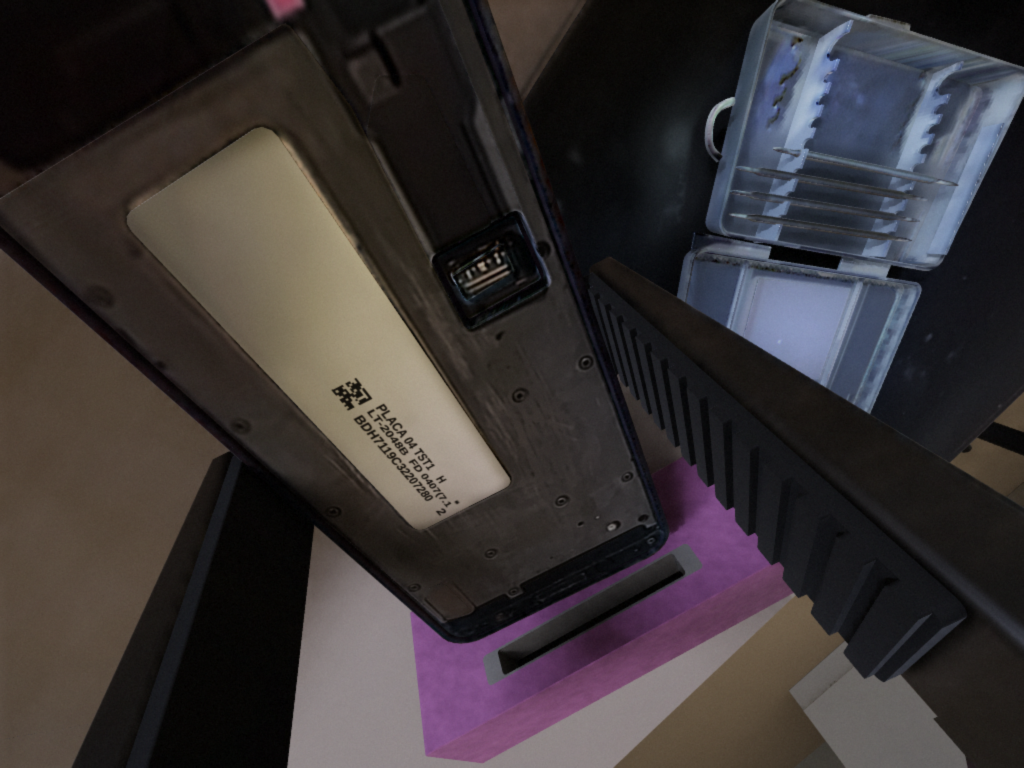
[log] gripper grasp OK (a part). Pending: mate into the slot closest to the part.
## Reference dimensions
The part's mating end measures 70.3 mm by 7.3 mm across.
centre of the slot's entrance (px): (588, 613)
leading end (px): (561, 588)
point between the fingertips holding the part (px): (430, 370)
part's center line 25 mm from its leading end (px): (529, 541)
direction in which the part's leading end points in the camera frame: [0.40, 0.75, 0.53]
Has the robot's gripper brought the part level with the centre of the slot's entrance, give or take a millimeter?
no
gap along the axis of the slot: 30.2 mm
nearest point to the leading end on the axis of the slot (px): (558, 584)
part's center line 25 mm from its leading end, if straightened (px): (528, 556)
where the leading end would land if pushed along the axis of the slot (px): (591, 617)
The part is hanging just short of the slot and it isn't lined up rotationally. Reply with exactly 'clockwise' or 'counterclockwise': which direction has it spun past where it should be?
clockwise
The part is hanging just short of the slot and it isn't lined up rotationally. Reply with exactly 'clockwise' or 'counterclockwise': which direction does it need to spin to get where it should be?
counterclockwise
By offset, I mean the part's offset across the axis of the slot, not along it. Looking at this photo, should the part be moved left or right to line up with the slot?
It should be moved left.
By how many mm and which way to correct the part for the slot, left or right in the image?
0.8 mm left
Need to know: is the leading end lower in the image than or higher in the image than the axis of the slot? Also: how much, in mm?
1.3 mm lower
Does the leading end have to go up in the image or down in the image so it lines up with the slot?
up
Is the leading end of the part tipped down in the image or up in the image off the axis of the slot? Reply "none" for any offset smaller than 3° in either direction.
down
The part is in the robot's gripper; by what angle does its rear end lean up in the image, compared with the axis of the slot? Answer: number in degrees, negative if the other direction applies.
9
